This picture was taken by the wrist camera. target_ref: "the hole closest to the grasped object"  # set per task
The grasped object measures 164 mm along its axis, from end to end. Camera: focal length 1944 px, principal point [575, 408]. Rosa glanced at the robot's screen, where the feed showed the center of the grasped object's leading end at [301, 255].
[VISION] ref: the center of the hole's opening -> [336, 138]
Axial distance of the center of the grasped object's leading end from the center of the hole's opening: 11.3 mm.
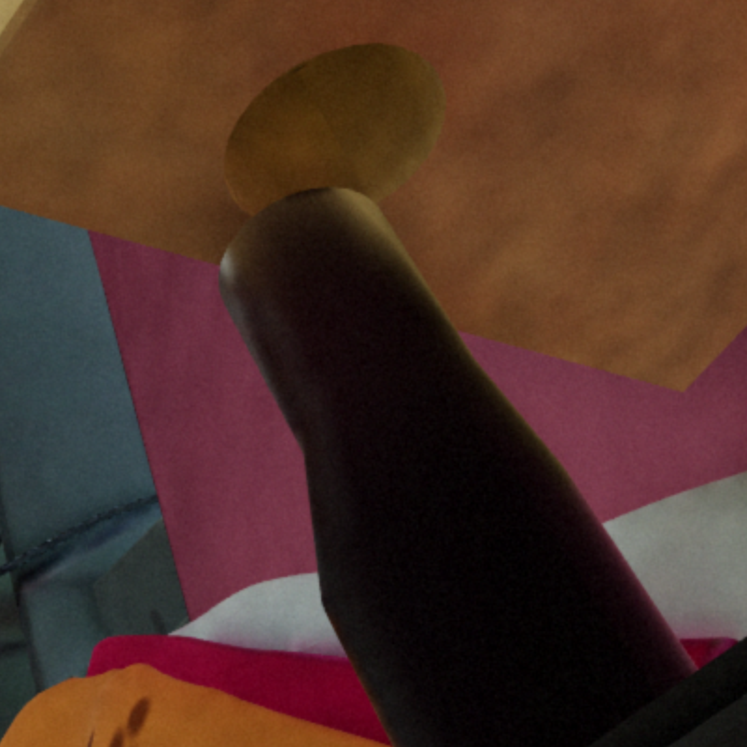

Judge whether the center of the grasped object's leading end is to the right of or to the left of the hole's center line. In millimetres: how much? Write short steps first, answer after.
Leading end at [301, 255], hole at [336, 138]
Gap along the axis ≈ 11.3 mm
Pushed straight in, it lands at [261, 178]
Its miss has a component of 85.1 px left
Scale that way ≈ 9.95 px/mm
Offset = 85.1 / 9.95 = 8.6 mm
Final answer: 8.6 mm left

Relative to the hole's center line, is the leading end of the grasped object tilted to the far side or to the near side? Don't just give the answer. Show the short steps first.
If it were straight, the grasped object would be seen about 50° from end-on
It's seen about 45° from end-on
Its tail end leans 50 - 45 = 5° to the near side, so its leading end points to the far side
Final answer: Far side

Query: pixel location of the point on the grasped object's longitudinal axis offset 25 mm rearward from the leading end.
[395, 431]

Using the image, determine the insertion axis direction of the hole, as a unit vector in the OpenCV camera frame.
[-0.43, -0.72, 0.54]

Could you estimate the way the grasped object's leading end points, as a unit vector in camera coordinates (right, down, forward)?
[-0.42, -0.68, 0.60]

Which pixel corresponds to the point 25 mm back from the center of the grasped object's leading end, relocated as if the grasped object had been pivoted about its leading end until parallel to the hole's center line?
[400, 443]
